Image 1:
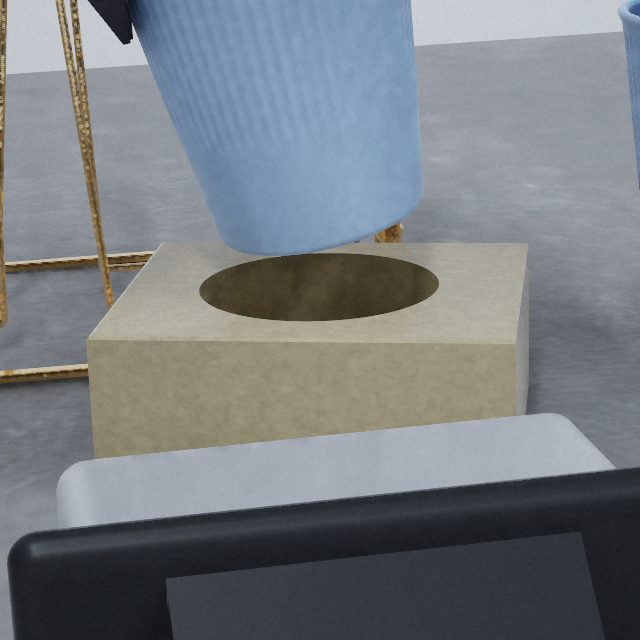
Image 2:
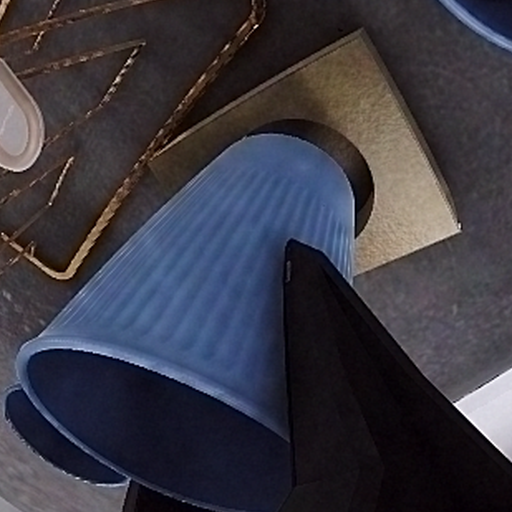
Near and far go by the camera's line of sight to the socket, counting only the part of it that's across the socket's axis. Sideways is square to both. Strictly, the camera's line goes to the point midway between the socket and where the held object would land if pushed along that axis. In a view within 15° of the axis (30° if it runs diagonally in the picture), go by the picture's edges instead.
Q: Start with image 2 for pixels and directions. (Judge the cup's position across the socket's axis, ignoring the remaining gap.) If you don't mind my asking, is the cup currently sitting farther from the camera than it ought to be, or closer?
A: closer
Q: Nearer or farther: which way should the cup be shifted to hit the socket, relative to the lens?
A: Farther
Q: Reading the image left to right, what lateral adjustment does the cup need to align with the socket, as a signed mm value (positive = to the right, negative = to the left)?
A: +5 mm
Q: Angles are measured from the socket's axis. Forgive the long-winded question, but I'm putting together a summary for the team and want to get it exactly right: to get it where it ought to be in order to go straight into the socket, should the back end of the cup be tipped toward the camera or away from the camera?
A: Toward
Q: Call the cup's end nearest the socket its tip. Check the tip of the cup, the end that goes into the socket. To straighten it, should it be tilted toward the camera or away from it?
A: Away from it
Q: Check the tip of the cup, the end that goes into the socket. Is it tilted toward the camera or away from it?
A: Toward the camera
